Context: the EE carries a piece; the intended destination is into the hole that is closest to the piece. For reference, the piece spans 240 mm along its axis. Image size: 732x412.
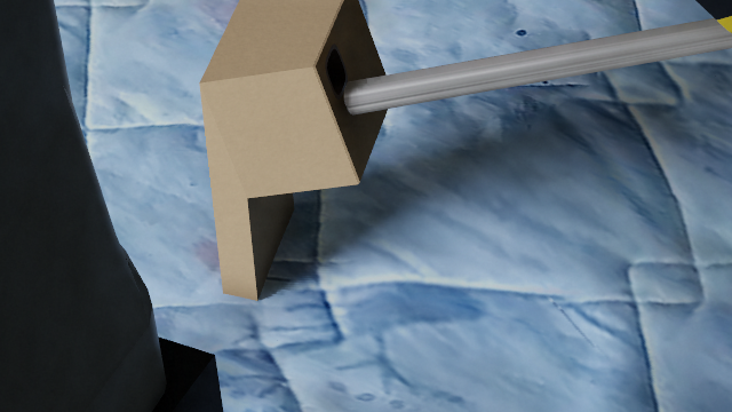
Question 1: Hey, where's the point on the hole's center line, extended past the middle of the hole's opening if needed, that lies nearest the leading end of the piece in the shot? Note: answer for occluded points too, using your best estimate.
[341, 71]

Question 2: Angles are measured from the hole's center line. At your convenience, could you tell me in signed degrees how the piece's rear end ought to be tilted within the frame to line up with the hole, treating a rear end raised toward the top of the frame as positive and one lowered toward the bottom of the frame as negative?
-2°

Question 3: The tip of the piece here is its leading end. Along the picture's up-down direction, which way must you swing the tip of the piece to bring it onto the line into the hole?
Upward

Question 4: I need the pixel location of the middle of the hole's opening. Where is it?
[336, 71]

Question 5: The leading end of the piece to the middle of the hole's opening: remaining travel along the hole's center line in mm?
1 mm

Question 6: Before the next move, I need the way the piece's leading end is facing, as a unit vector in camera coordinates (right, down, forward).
[-0.93, 0.15, 0.33]

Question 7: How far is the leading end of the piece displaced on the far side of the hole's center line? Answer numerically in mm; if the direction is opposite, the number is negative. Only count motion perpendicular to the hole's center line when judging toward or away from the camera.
2

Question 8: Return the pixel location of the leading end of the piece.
[348, 98]

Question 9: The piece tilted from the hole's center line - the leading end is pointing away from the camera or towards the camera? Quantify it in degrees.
2° towards

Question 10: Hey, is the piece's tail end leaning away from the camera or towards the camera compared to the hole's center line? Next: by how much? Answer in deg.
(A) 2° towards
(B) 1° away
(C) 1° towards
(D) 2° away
D

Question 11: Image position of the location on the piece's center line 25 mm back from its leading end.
[443, 82]

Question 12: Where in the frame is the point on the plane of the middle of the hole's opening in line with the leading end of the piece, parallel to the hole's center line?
[342, 99]
